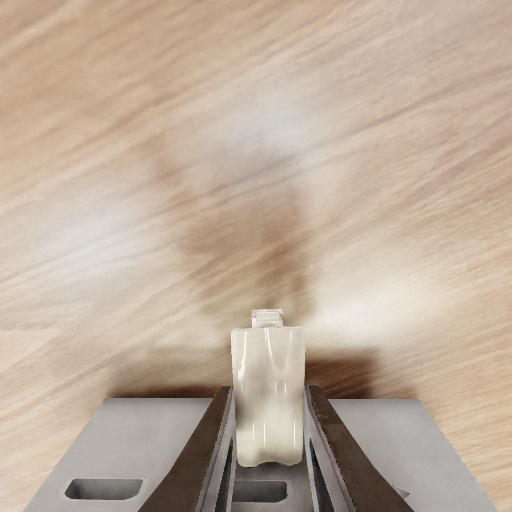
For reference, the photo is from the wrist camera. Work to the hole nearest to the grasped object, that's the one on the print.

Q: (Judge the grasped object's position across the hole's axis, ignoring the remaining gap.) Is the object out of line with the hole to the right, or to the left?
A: right
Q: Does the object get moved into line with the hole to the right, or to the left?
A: left
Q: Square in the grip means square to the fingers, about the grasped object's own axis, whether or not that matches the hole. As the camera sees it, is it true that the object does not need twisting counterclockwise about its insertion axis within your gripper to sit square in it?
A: Yes
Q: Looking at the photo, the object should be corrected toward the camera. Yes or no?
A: Yes
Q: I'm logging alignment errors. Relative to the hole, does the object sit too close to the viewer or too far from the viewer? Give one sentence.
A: It sits too far from the viewer.
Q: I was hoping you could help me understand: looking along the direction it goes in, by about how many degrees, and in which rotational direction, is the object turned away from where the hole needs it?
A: 4° counterclockwise
